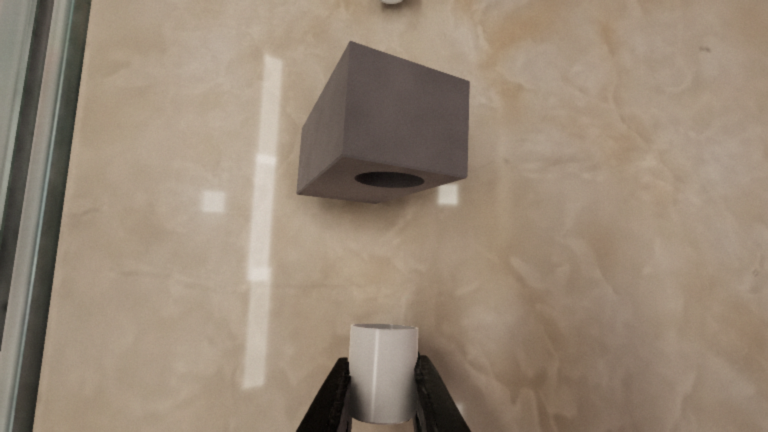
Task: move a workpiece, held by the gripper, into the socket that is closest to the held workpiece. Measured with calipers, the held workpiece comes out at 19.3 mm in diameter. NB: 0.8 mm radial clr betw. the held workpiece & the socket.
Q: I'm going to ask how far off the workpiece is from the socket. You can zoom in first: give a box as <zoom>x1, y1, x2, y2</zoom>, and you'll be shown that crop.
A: <zoom>220, 50, 600, 430</zoom>
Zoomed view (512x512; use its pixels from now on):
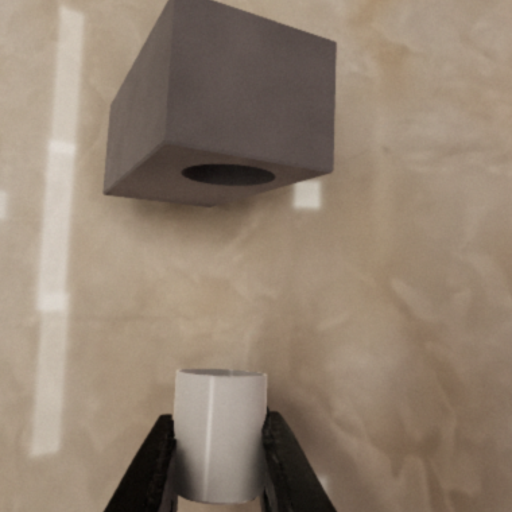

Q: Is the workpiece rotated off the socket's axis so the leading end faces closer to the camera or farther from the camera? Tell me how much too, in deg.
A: 9° farther
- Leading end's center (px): [221, 372]
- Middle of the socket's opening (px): [228, 176]
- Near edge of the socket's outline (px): [228, 164]
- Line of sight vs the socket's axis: 77°
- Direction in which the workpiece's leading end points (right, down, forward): [0.04, -0.96, 0.26]
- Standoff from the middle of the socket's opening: 42.5 mm
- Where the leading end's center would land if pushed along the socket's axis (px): [231, 177]
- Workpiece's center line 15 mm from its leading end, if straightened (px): [217, 445]
